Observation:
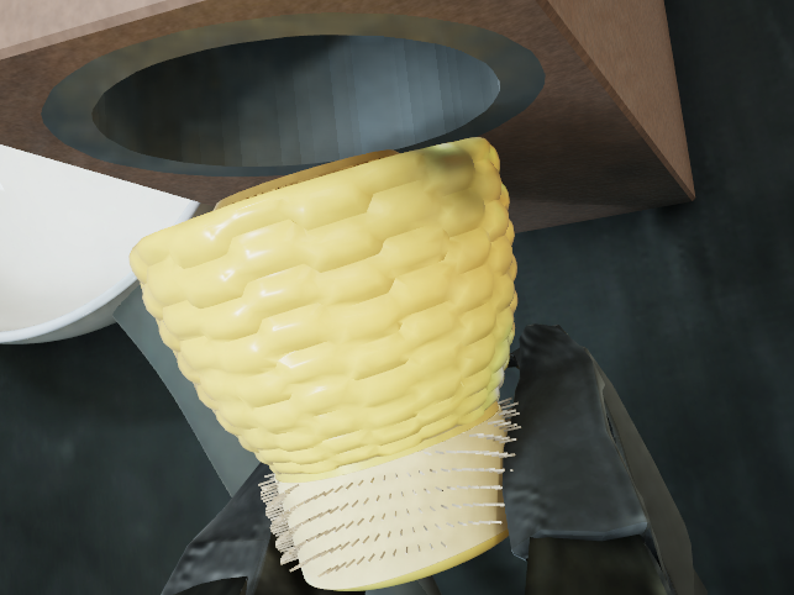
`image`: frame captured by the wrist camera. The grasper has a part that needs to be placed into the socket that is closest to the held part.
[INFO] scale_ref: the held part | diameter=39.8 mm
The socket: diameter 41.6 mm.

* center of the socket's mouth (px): (300, 112)
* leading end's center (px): (305, 177)
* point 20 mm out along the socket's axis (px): (319, 302)
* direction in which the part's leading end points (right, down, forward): [-0.30, -0.95, -0.03]
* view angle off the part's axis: 86°
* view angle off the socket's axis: 72°
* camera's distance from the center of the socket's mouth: 11.2 cm
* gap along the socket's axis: 6 mm
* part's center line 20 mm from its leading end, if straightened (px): (324, 367)
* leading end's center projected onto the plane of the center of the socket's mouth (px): (300, 119)
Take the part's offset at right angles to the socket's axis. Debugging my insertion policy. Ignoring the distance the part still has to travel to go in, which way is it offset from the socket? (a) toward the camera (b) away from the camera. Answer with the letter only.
b
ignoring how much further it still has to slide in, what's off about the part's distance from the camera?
it's too far
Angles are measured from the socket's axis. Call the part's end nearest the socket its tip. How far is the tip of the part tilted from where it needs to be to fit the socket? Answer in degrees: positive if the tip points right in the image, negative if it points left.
-12°
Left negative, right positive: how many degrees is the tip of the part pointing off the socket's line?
-12°
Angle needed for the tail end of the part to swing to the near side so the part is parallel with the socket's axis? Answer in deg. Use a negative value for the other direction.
+10
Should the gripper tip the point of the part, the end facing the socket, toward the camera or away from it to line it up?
Away from it
